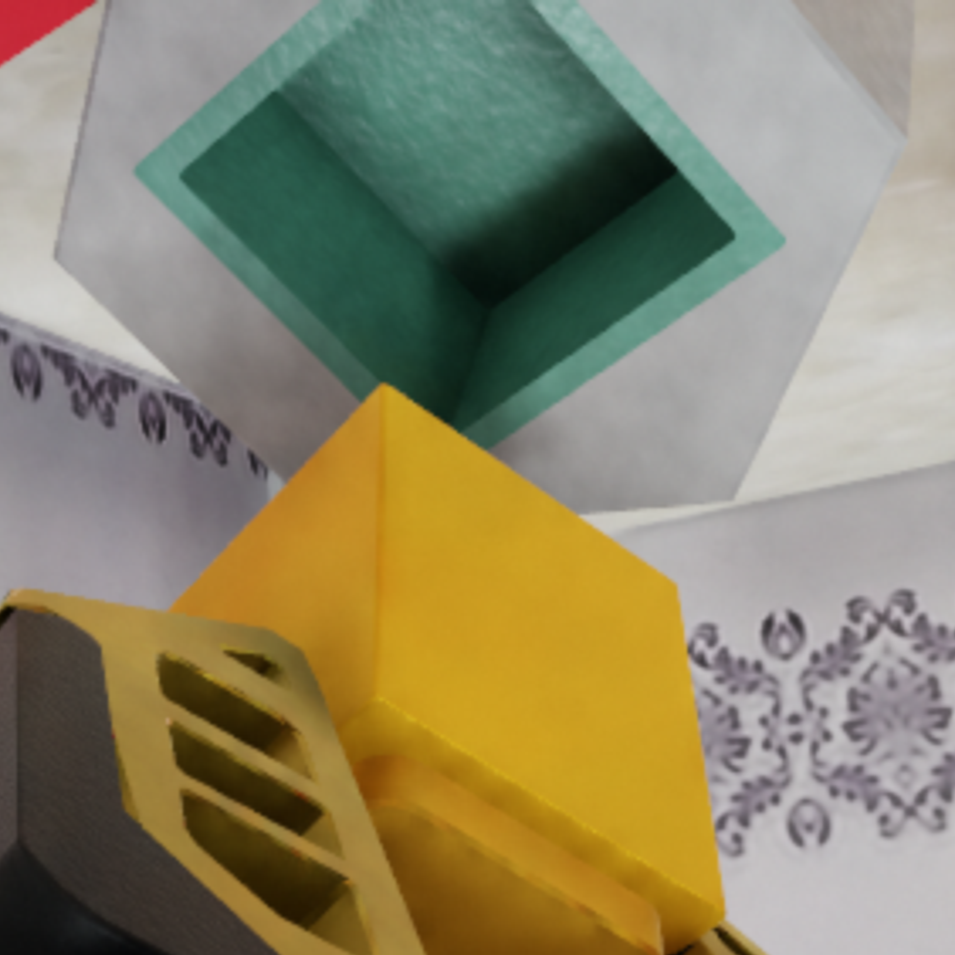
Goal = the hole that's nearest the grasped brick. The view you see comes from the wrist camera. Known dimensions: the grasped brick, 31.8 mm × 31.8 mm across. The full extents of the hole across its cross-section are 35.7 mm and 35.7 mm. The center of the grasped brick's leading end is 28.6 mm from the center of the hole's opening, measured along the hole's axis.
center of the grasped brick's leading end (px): (412, 605)
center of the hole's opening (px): (451, 205)
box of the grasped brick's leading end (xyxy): [150, 380, 680, 801]
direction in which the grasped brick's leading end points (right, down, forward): [0.02, -0.61, 0.79]
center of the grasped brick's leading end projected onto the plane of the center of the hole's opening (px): (471, 426)
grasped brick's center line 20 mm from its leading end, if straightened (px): (362, 759)
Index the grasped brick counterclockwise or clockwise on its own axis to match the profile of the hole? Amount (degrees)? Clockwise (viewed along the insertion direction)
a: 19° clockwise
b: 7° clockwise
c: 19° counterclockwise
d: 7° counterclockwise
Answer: b
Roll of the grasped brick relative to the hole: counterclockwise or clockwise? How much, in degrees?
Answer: 7° counterclockwise
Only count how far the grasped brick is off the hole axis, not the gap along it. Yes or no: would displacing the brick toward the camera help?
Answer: Yes
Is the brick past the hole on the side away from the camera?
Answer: Yes
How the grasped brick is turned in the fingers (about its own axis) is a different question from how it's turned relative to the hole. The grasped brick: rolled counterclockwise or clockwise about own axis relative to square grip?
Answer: clockwise
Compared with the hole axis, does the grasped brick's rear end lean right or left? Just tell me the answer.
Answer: right
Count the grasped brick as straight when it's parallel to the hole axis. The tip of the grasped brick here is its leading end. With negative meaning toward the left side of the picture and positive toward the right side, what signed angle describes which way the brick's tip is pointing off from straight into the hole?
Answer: -11°
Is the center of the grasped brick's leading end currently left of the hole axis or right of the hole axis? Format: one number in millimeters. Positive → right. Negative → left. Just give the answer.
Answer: 8.6
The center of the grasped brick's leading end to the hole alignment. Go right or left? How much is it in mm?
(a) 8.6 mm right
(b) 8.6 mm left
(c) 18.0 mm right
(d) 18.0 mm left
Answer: b
